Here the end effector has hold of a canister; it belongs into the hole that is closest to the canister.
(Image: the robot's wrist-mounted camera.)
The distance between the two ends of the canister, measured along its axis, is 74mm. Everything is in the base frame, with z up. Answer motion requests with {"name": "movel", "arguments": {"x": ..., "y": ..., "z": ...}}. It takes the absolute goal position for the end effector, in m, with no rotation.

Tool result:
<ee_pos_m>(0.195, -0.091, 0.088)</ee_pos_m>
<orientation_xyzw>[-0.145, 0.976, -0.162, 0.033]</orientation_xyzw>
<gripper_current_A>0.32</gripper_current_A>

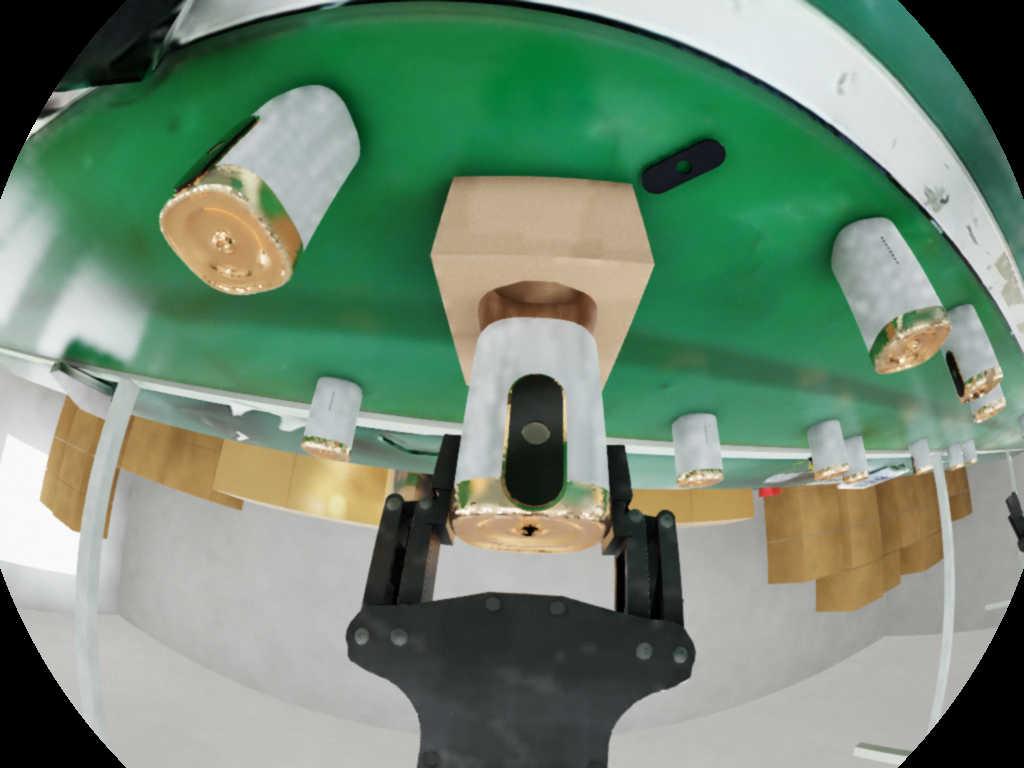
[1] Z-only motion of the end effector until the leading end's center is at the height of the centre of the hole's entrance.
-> {"name": "movel", "arguments": {"x": 0.195, "y": -0.091, "z": 0.070}}

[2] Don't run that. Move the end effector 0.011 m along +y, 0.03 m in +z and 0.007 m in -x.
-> {"name": "movel", "arguments": {"x": 0.188, "y": -0.080, "z": 0.118}}
